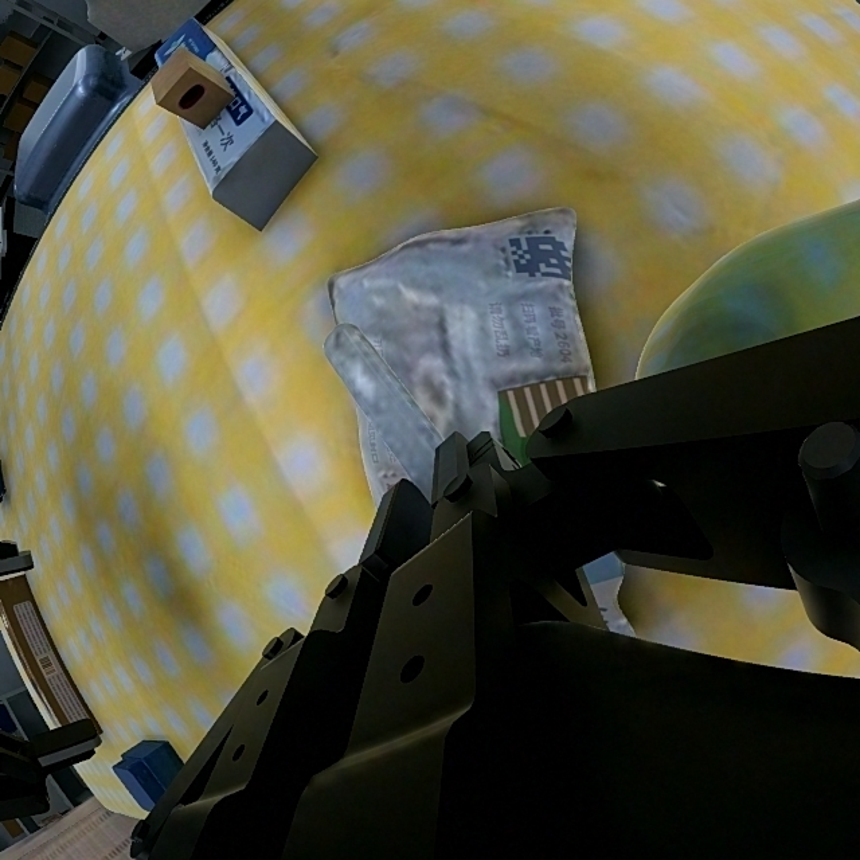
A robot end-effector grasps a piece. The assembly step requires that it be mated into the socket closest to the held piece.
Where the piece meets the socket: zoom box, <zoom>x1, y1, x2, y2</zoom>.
<zoom>0, 0, 510, 510</zoom>
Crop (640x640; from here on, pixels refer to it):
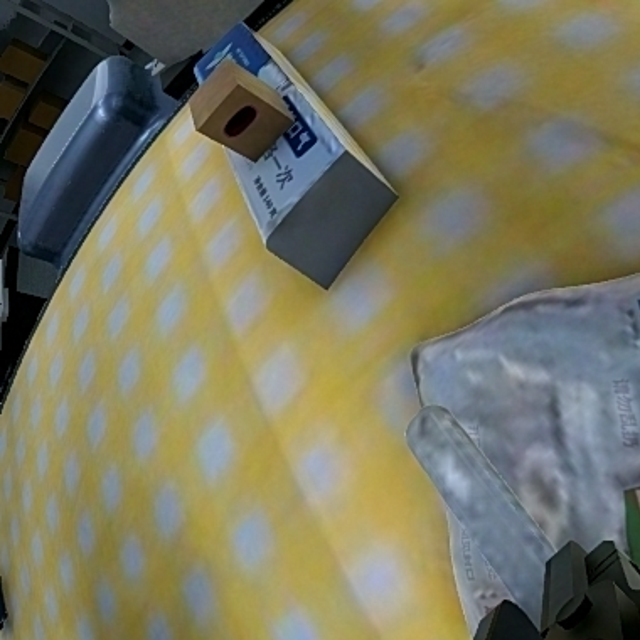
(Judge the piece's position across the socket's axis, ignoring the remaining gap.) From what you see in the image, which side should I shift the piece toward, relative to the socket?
The left
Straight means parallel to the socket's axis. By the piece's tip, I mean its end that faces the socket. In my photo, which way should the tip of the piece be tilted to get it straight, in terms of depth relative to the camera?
Toward the camera
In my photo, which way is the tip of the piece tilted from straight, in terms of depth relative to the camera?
Away from the camera
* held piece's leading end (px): [418, 413]
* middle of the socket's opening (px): [240, 121]
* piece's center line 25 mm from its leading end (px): [466, 483]
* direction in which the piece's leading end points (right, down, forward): [-0.55, -0.77, 0.31]
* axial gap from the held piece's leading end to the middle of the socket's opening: 0.1720 m
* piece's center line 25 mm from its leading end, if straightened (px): [463, 494]
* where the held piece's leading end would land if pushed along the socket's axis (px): [263, 111]
